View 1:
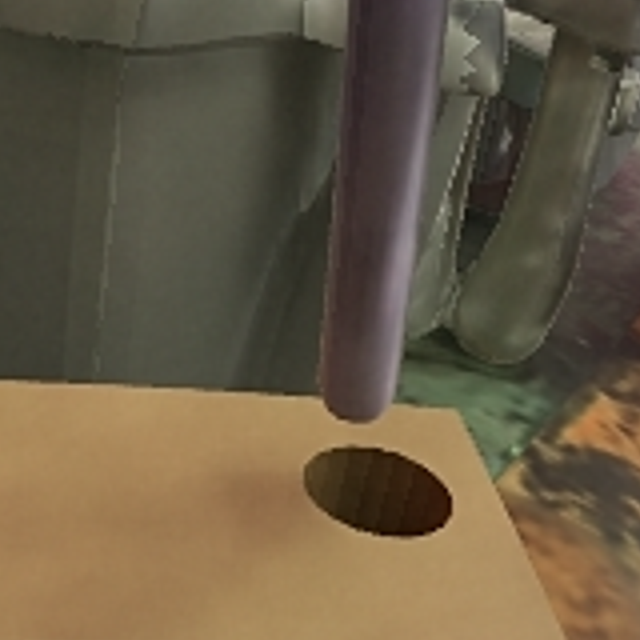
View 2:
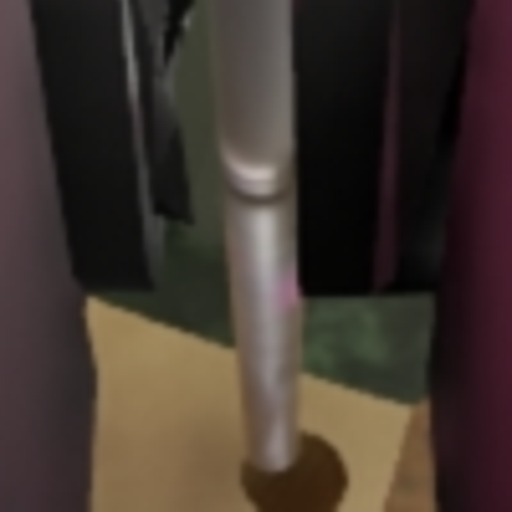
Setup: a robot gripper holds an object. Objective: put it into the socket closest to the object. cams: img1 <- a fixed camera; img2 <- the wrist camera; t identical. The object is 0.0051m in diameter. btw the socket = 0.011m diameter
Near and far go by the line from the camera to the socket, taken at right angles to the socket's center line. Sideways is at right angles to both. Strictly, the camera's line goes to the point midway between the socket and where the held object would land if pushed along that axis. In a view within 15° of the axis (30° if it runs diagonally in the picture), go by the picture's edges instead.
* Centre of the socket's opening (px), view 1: [378, 489]
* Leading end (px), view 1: [356, 400]
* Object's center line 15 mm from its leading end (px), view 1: [378, 209]
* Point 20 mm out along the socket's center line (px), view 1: [445, 233]
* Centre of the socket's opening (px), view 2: [294, 476]
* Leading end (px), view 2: [272, 451]
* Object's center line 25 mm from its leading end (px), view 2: [270, 391]
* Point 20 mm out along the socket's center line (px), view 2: [338, 411]
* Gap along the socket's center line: 7.9 mm
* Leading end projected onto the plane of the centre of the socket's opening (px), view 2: [257, 475]
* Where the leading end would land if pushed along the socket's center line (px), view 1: [332, 496]
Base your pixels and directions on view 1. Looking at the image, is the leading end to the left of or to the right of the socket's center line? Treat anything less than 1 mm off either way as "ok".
Left
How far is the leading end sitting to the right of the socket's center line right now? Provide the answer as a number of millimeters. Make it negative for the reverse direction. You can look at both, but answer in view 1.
-3.0
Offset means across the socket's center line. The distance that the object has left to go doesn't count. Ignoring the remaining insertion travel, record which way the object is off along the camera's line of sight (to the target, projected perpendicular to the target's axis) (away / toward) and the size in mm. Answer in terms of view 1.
Toward, 2.3 mm
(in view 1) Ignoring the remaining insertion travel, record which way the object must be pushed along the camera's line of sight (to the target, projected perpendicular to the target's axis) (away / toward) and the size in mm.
Away, 2.3 mm
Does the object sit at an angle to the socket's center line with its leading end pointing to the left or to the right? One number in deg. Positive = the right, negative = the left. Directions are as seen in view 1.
4
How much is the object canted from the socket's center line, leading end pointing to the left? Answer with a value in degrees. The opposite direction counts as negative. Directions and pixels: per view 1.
-4
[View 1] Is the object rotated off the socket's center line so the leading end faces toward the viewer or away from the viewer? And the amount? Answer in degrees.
13 deg away
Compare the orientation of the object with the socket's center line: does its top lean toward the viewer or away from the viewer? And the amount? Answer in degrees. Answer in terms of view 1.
13 deg toward
